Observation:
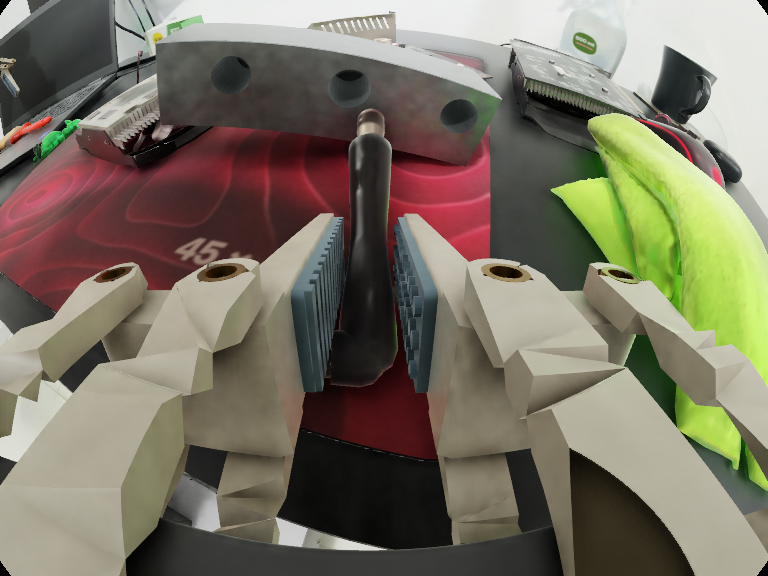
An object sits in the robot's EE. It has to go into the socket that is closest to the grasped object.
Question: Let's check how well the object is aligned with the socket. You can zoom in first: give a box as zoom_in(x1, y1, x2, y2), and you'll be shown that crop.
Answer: zoom_in(280, 10, 500, 230)
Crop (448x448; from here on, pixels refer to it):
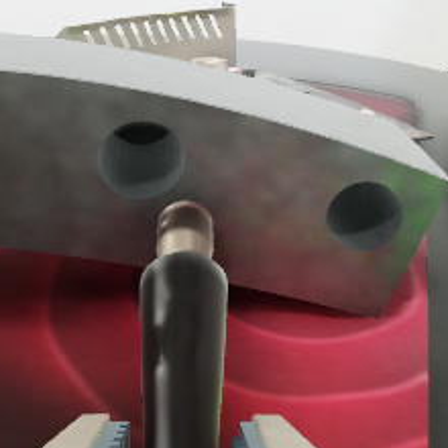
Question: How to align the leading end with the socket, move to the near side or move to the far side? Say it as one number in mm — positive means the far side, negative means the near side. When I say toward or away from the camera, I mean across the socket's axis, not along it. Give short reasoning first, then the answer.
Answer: Leading end at (185, 218), socket at (141, 161)
Gap along the axis ≈ 2.7 mm
Pushed straight in, it lands at (184, 213)
Its miss has a component of 55.0 px to the far side
Scale that way ≈ 4.23 px/mm
Offset = 55.0 / 4.23 = 13.0 mm
Answer: -13.0
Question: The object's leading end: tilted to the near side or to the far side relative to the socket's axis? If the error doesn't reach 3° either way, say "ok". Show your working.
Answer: Leading end at (185, 218)
50 mm back along its center line: (179, 389)
If it were straight, that would be at (203, 355)
The difference has a component of 34.7 px to the far side
At about 4.96 px/mm, that's 34.7 / 4.96 = 7.0 mm
Its tail end leans asin(7.0 / 50) = 8° that way, so its leading end points to the near side
Answer: Near side
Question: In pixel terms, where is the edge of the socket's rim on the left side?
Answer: (97, 165)
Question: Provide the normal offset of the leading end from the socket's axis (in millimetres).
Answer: 15.4 mm
